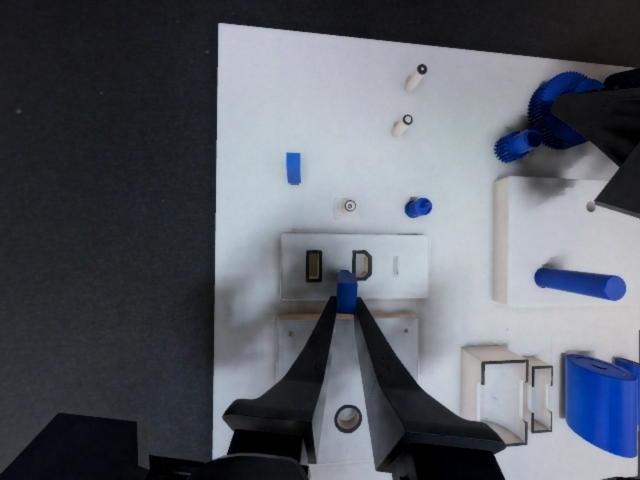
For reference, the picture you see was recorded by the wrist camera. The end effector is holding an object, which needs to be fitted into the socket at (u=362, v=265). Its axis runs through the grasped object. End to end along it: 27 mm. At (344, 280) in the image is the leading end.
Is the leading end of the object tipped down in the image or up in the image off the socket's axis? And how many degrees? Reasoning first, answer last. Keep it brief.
Leading end at (344, 280)
20 mm back along its center line: (346, 293)
If it were straight, that would be at (351, 286)
The difference has a component of 7.0 px down in the image
At about 1.54 px/mm, that's 7.0 / 1.54 = 4.5 mm
Its tail end leans asin(4.5 / 20) = 13° that way, so its leading end points up in the image
Answer: 13° up

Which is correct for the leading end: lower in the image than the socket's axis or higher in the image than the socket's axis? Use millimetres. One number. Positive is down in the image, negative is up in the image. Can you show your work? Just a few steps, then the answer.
Leading end at (344, 280), socket at (362, 265)
Gap along the axis ≈ 3.0 mm
Pushed straight in, it lands at (343, 279)
Its miss has a component of 13.6 px down in the image
Scale that way ≈ 1.3 px/mm
Offset = 13.6 / 1.3 = 10.5 mm
Answer: 10.5

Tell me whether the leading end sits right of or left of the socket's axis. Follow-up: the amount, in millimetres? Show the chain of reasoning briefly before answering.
Leading end at (344, 280), socket at (362, 265)
Gap along the axis ≈ 3.0 mm
Pushed straight in, it lands at (343, 279)
Its miss has a component of 18.3 px left
Scale that way ≈ 1.28 px/mm
Offset = 18.3 / 1.28 = 14.3 mm
Answer: 14.3 mm left
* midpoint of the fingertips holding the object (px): (343, 301)
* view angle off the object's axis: 25°
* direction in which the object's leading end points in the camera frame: [0.08, -0.23, 0.97]
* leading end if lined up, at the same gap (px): (363, 266)
